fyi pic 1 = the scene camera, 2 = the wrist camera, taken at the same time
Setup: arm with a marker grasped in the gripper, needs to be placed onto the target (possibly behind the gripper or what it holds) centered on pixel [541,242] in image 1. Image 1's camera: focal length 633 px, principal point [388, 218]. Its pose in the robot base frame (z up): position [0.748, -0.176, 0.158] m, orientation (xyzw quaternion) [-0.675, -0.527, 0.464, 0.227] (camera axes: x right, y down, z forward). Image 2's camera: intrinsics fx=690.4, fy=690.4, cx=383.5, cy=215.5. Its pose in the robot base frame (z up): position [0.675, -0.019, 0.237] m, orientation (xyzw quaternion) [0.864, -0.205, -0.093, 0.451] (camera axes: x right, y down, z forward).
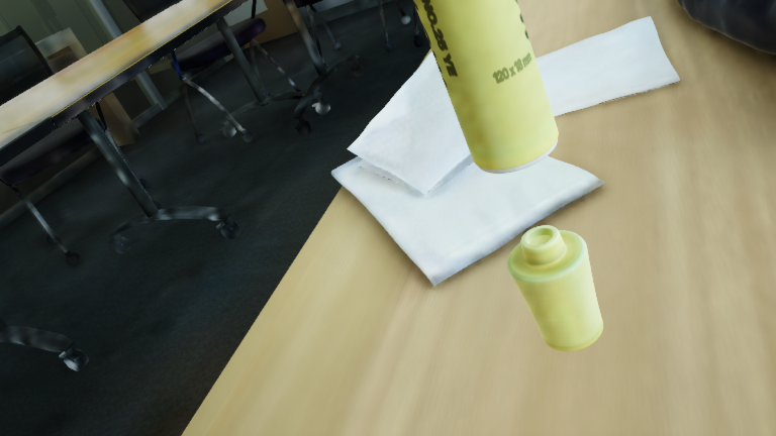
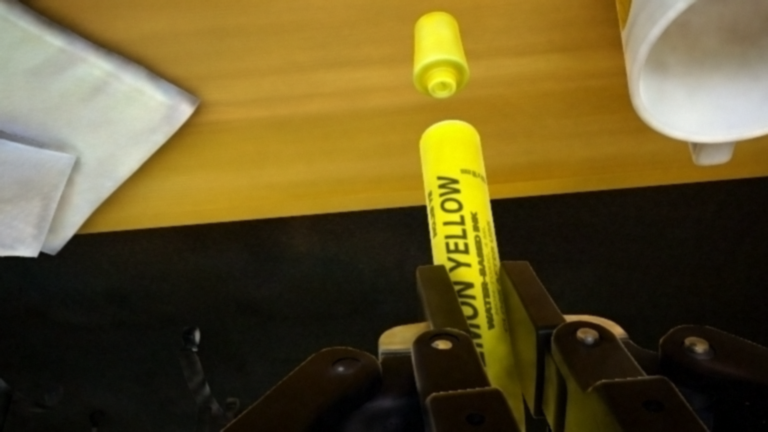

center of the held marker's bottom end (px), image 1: [516, 150]
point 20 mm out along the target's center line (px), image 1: [515, 170]
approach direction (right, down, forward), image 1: [0.39, 0.80, 0.47]
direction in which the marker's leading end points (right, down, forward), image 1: [0.39, 0.78, 0.49]
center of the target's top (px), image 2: [442, 85]
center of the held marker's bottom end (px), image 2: [448, 139]
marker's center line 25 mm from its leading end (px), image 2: [458, 204]
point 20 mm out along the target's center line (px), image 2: [446, 131]
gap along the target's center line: 24.8 mm
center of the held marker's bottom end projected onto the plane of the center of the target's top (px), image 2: [443, 81]
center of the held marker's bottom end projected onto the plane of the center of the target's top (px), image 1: [548, 242]
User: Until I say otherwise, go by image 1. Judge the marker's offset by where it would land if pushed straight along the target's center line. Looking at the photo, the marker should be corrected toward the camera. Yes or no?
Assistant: No
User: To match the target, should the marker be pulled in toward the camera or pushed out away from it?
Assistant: Pushed out
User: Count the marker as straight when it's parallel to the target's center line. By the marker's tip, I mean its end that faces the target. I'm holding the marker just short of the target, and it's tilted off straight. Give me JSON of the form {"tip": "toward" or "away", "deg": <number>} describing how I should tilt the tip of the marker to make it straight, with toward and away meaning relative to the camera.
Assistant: {"tip": "toward", "deg": 1.8}
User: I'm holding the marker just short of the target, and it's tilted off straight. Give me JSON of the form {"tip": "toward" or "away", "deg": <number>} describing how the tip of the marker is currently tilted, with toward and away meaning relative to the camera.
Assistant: {"tip": "away", "deg": 1.8}
